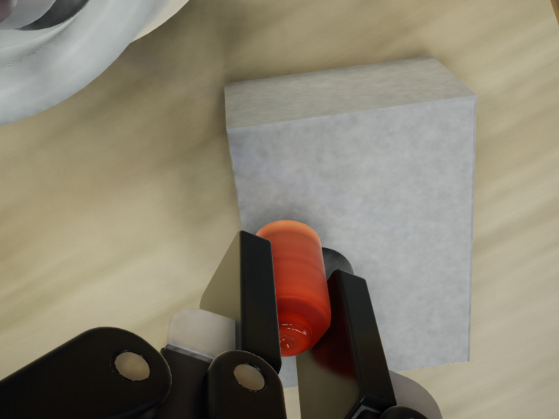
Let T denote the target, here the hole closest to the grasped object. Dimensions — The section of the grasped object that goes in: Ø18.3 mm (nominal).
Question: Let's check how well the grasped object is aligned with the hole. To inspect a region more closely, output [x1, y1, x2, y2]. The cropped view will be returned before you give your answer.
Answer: [90, 100, 360, 370]
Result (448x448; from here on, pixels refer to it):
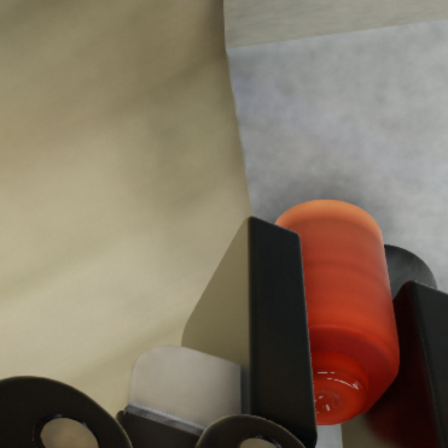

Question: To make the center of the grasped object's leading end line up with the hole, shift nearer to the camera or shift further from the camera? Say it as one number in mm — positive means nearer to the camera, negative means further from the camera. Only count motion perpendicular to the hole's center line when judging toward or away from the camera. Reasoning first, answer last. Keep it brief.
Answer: Leading end at (326, 239), hole at (372, 300)
Gap along the axis ≈ 2.2 mm
Pushed straight in, it lands at (324, 232)
Its miss has a component of 77.2 px nearer to the camera
Scale that way ≈ 5.89 px/mm
Offset = 77.2 / 5.89 = 13.1 mm
Answer: -13.1

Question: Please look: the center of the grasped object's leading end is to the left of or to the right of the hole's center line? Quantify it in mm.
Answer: Left, 4.7 mm

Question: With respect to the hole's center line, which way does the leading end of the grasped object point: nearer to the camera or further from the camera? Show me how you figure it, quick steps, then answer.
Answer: If it were straight, the grasped object would be seen about 31° from end-on
It's seen about 44° from end-on
Its rear end leans 44 - 31 = 13° further from the camera, so its leading end points nearer to the camera
Answer: Nearer

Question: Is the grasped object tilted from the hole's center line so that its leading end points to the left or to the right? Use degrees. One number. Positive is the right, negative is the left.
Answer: 8
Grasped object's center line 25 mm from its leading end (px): (323, 381)
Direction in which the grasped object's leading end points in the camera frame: [0.02, -0.65, 0.76]
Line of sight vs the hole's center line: 34°
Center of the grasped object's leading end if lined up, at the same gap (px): (374, 309)
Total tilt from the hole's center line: 15°
